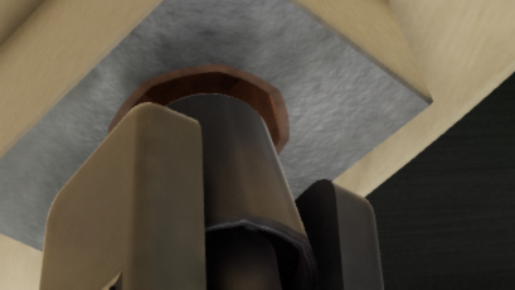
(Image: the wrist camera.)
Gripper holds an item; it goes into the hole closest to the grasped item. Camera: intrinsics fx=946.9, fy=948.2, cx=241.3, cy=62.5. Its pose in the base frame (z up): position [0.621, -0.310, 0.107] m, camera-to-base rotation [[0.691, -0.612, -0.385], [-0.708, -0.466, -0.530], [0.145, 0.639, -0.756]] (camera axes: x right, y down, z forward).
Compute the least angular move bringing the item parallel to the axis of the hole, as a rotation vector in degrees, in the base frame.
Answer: [5, -5, 0]
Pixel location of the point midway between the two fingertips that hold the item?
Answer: [209, 199]
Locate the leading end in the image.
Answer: [203, 146]
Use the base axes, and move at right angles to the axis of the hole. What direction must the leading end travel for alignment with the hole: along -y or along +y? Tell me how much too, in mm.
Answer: -y, 2.2 mm
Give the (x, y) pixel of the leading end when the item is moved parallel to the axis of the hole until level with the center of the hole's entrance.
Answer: [199, 117]
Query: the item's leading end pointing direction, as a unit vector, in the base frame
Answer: [-0.08, -0.08, -0.99]
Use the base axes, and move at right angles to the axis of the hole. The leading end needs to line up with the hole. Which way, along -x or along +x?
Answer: -x
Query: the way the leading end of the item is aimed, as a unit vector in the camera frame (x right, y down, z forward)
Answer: [-0.14, -0.55, 0.83]
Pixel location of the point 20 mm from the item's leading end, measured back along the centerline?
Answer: [225, 268]
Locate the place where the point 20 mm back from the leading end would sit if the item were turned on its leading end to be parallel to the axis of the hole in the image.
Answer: [226, 283]
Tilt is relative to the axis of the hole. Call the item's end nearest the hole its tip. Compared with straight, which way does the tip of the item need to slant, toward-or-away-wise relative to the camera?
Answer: Toward the camera
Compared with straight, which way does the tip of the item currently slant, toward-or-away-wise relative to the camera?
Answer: Away from the camera
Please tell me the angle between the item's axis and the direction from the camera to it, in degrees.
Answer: 38.8°
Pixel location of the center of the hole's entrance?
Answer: [200, 134]
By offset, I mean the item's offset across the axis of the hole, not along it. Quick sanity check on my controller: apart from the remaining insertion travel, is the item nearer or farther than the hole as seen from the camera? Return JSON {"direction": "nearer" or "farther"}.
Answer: {"direction": "nearer"}
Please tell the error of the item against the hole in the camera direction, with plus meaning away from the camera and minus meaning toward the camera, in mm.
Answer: -3.0 mm
